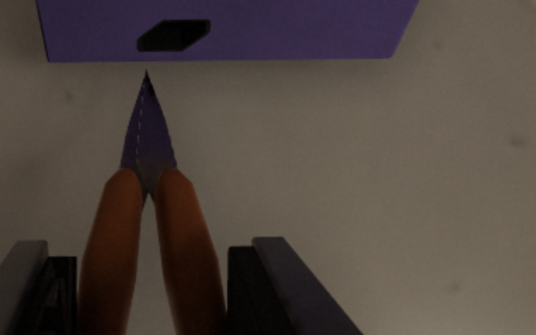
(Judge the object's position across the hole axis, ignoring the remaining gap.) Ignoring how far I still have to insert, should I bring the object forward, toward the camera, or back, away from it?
I should bring it forward.
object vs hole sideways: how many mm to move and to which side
4.8 mm, right
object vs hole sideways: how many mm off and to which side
4.8 mm, left
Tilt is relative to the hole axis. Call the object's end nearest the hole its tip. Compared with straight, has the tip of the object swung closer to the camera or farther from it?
farther
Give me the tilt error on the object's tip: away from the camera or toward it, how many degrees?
Away from the camera, 14°
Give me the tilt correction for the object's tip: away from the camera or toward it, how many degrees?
Toward the camera, 14°
